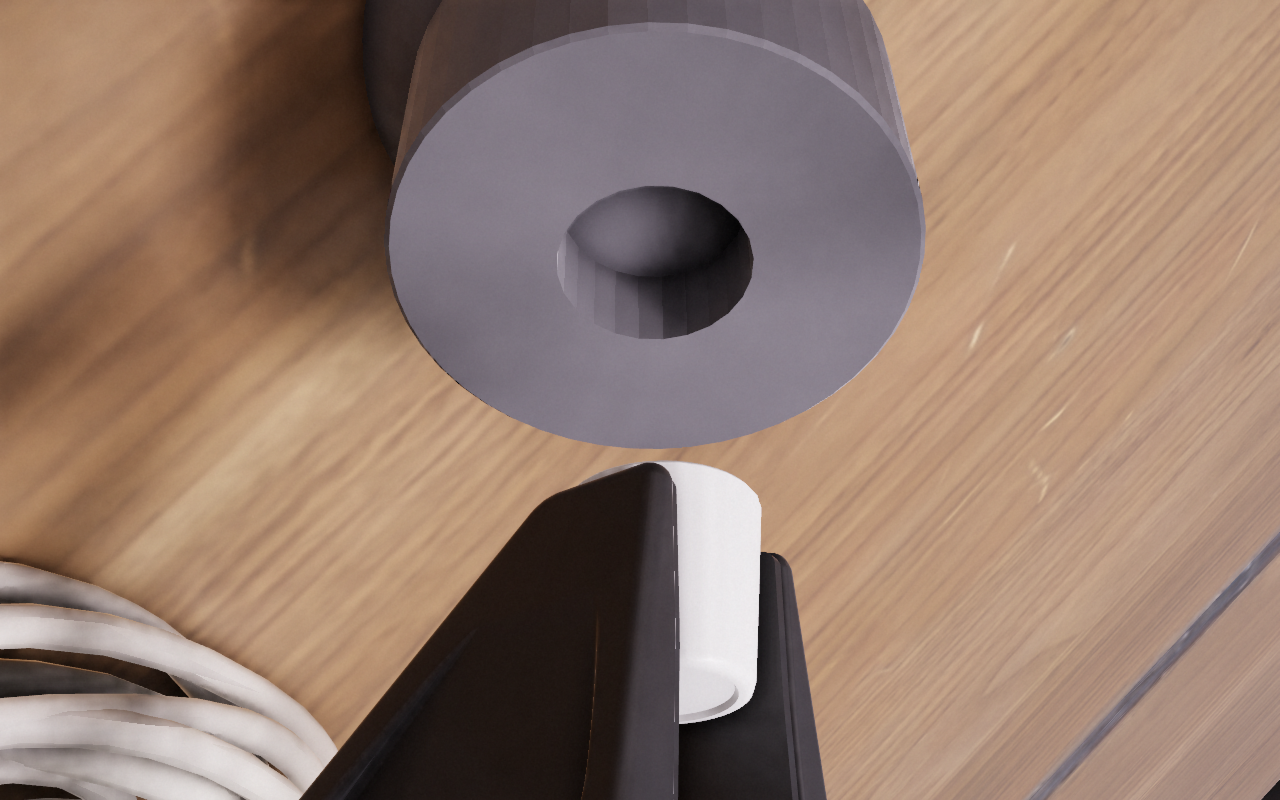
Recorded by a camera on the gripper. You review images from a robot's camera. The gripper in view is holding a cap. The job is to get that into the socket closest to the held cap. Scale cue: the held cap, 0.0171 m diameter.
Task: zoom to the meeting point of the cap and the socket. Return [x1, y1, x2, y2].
[370, 90, 1010, 730]
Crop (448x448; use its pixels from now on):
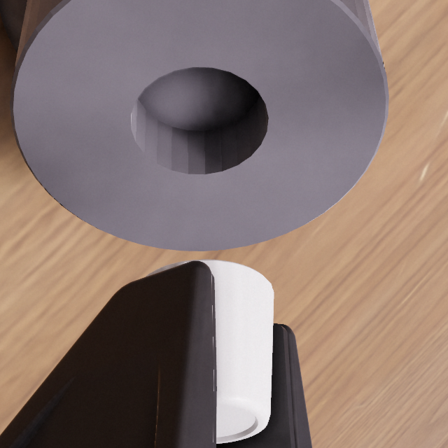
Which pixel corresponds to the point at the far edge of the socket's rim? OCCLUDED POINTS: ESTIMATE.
[200, 174]
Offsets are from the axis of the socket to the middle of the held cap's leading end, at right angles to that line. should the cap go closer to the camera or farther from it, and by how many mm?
closer to the camera, 1.6 mm
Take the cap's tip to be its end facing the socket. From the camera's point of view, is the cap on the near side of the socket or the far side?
The far side.
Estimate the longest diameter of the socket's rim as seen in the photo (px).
138
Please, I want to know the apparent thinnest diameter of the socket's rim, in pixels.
107
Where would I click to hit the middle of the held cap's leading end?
[204, 292]
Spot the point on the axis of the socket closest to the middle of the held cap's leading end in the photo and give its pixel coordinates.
[203, 283]
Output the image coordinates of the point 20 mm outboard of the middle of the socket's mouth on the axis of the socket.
[201, 220]
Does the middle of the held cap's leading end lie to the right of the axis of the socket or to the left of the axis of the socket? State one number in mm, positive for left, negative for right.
-0.1
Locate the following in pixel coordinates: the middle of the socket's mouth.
[199, 123]
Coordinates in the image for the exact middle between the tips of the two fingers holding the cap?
[209, 310]
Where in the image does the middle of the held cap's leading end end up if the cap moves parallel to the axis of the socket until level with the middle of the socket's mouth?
[200, 131]
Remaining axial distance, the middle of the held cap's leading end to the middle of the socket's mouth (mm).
31.0 mm
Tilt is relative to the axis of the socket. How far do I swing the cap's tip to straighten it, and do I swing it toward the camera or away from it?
13.1°, away from the camera
